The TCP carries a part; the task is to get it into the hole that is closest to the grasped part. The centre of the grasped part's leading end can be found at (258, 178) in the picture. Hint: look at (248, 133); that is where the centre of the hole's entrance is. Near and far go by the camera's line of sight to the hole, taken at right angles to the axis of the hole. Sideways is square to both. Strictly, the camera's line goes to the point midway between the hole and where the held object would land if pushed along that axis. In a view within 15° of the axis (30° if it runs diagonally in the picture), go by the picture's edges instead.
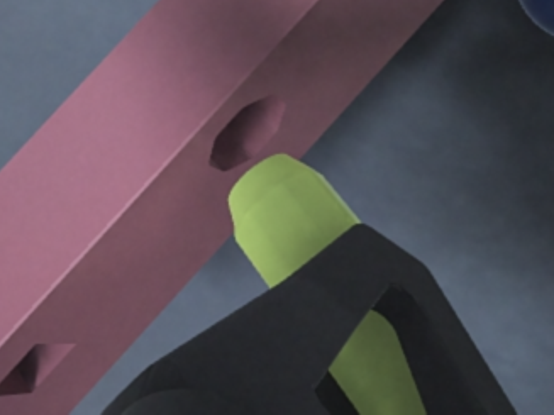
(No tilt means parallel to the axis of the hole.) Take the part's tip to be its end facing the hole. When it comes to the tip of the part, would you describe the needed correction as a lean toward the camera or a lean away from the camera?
Away
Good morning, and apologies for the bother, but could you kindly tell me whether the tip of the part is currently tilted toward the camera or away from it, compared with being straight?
Toward
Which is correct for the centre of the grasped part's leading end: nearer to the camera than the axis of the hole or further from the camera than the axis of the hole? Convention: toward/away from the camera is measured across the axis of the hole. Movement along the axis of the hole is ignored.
nearer
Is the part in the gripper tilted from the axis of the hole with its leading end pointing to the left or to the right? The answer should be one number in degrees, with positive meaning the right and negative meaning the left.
5.2
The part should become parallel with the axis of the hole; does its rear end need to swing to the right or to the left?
right
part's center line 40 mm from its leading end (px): (405, 370)
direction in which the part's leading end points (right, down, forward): [-0.59, -0.64, 0.49]
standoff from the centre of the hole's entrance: 12 mm
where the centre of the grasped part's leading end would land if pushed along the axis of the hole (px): (217, 134)
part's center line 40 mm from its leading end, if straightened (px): (421, 353)
